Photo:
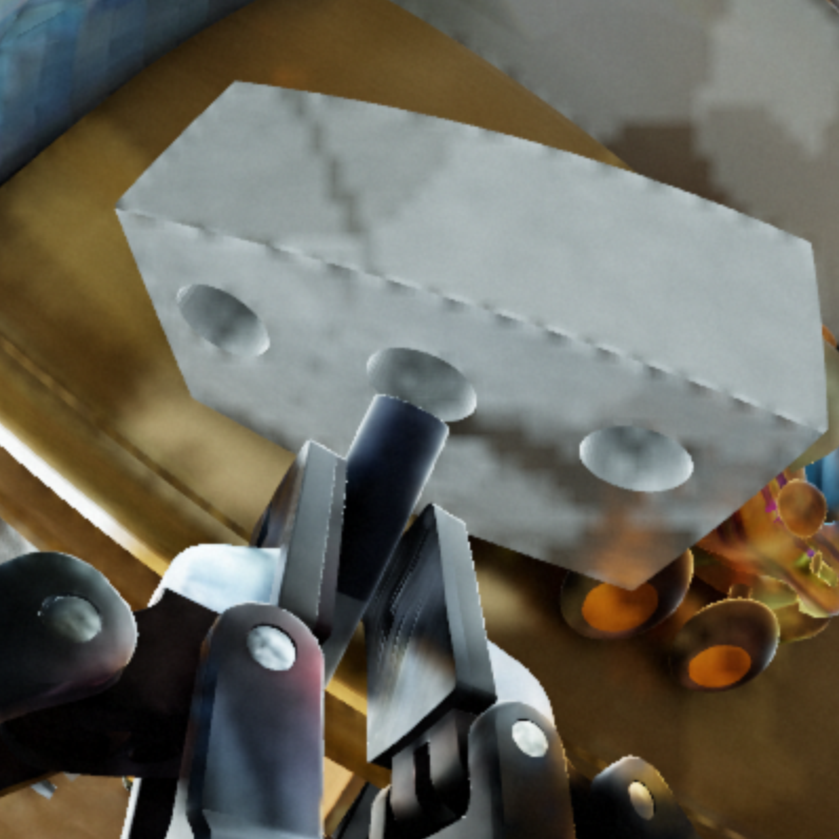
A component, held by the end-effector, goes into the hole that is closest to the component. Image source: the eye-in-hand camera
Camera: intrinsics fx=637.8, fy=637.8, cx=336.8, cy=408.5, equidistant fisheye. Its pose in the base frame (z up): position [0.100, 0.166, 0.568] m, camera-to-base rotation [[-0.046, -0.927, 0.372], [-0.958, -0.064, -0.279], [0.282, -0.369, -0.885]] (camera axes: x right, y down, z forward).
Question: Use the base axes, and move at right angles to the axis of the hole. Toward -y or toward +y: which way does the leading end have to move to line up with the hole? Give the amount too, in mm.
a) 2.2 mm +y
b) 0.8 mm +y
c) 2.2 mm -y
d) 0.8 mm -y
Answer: b
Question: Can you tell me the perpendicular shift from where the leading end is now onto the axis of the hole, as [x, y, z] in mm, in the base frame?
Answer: [0.4, 0.8, 2.1]
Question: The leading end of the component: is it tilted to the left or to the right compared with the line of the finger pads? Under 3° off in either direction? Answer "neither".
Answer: neither
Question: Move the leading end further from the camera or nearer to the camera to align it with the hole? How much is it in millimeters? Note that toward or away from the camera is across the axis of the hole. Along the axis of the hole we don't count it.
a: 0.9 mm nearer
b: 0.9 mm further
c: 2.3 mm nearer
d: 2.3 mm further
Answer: c
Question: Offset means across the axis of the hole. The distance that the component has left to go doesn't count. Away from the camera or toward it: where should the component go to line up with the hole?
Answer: Toward it
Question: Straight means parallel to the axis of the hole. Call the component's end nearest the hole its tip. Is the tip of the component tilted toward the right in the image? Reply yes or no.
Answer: yes
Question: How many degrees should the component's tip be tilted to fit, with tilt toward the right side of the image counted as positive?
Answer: -2°
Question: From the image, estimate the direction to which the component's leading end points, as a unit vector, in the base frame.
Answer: [0.86, -0.40, 0.32]
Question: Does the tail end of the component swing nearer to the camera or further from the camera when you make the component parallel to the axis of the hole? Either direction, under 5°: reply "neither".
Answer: Nearer
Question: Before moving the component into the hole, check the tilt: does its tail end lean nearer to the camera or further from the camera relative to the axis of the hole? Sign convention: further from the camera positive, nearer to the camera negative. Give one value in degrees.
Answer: 19
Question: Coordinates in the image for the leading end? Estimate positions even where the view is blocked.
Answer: [413, 411]
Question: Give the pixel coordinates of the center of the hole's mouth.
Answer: [420, 386]
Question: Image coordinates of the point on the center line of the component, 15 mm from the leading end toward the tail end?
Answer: [375, 491]
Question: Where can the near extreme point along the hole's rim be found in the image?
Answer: [433, 355]
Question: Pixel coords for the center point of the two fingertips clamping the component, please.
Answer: [360, 524]
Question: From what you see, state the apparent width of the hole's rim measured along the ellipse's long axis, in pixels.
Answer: 116
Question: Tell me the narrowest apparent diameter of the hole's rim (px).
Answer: 62
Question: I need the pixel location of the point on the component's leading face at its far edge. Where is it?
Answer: [410, 418]
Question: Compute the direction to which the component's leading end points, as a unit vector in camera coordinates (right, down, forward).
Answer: [0.43, -0.89, 0.15]
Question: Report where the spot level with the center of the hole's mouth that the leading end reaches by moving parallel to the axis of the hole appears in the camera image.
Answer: [420, 394]
